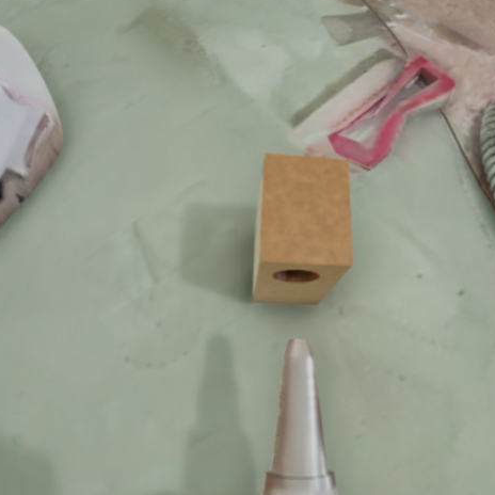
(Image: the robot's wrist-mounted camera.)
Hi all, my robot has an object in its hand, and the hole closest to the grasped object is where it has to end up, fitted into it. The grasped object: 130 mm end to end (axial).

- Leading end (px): [298, 339]
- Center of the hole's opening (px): [295, 276]
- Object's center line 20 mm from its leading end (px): [298, 415]
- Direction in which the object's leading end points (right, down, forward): [-0.01, -0.93, 0.37]
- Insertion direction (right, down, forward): [-0.01, -0.93, 0.38]
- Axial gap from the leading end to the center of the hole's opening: 18 mm
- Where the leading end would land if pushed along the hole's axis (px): [298, 273]
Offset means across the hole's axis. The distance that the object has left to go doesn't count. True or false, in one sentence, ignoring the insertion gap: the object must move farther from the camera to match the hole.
True, it must move farther from the camera.
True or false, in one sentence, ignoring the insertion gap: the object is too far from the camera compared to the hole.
False, it is not too far from the camera.
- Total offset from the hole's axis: 3 mm
